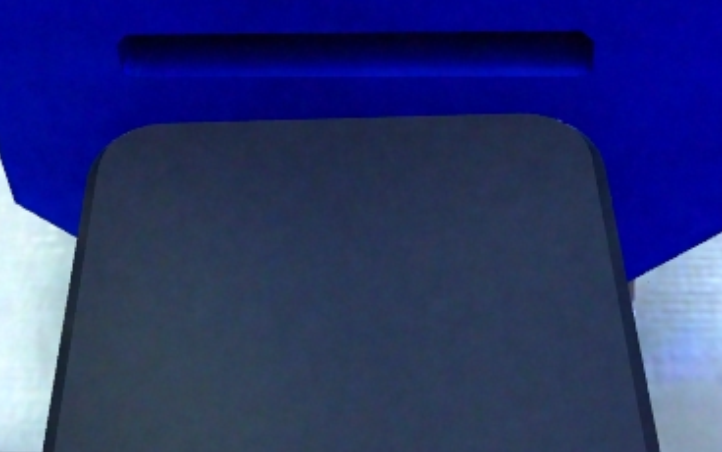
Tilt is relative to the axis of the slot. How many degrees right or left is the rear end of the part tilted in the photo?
5° right.
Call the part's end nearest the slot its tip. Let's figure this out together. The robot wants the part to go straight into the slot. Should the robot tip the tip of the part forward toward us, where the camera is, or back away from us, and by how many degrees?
Forward toward us, 2 degrees.
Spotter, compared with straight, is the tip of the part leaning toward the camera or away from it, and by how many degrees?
Away from the camera, 2°
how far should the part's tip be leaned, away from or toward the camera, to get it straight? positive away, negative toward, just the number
-2°
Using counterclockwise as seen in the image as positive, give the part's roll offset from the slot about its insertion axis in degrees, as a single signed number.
-2
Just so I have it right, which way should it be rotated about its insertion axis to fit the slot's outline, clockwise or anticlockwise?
Anticlockwise
